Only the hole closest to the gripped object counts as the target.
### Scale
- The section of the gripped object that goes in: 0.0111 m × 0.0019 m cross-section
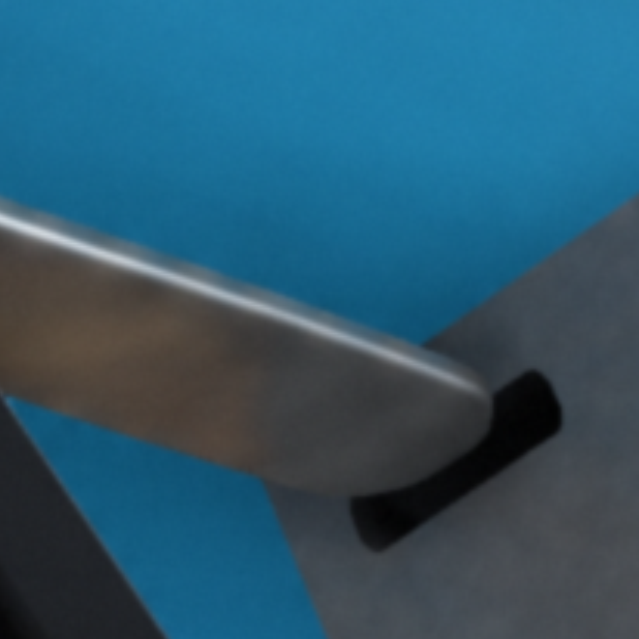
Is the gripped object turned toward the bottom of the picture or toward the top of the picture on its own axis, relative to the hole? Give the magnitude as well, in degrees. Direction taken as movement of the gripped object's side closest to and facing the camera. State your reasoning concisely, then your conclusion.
Across its leading end, its midline runs from (398, 485) to (504, 416)
Matched to the hole, that would run from (399, 488) to (503, 412)
So it's rolled about 3° toward the bottom of the picture
Answer: down, 3°
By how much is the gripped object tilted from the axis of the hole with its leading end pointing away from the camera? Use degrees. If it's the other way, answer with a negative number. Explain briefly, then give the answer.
Leading end at (451, 451)
30 mm back along its center line: (92, 328)
If it were straight, that would be at (117, 287)
The difference has a component of 5.2 px further from the camera
At about 16.95 px/mm, that's 5.2 / 16.95 = 0.3 mm
Its back end leans asin(0.3 / 30) = 1° that way, so its leading end points nearer to the camera
Answer: -1
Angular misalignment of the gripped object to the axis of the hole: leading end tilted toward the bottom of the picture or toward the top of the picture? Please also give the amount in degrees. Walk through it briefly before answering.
Leading end at (451, 451)
30 mm back along its center line: (92, 328)
If it were straight, that would be at (117, 287)
The difference has a component of 47.6 px toward the bottom of the picture
At about 22.18 px/mm, that's 47.6 / 22.18 = 2.1 mm
Its back end leans asin(2.1 / 30) = 4° that way, so its leading end points toward the top of the picture
Answer: up, 4°
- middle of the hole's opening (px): (454, 461)
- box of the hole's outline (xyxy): [350, 370, 561, 551]
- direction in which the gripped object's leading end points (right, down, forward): [0.62, 0.31, 0.72]
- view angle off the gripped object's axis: 34°
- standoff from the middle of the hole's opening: 0.6 mm
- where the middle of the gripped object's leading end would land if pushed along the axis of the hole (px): (456, 453)
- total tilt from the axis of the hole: 4°
